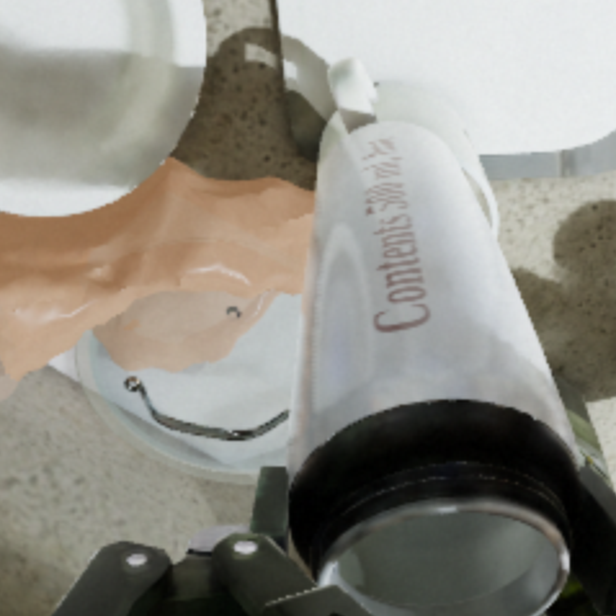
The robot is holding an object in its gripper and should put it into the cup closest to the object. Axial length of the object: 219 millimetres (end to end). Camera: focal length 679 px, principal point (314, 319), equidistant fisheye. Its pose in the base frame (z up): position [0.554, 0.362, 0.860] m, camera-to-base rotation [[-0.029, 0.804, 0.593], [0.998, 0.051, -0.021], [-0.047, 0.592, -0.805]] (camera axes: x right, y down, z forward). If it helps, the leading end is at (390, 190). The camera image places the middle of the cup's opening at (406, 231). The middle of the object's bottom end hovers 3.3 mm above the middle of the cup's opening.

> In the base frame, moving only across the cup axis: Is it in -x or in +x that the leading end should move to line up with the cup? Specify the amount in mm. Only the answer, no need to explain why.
23.0 mm +x
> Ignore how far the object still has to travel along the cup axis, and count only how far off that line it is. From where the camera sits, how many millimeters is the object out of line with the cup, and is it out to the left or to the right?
5.1 mm, to the left
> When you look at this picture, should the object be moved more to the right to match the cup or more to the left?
right
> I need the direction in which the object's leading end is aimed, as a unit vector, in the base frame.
[0.07, 0.00, -1.00]
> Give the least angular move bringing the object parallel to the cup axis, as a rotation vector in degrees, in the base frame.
[0, 4, 0]
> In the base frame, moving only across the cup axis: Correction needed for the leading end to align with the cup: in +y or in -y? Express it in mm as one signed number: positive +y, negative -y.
10.1
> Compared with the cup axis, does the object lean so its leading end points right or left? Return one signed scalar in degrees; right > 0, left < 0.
-0.9
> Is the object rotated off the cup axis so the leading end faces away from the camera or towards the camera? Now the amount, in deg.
3.7 deg away
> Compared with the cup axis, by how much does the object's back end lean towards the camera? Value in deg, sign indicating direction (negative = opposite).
3.7
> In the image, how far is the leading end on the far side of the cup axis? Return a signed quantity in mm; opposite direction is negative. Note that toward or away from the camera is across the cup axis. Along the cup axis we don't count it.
-24.6
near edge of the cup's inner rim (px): (396, 151)
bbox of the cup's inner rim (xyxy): [320, 151, 491, 301]
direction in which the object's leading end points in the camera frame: [0.04, -0.54, 0.84]
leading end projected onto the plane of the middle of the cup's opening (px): (390, 188)
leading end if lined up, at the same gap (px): (407, 234)
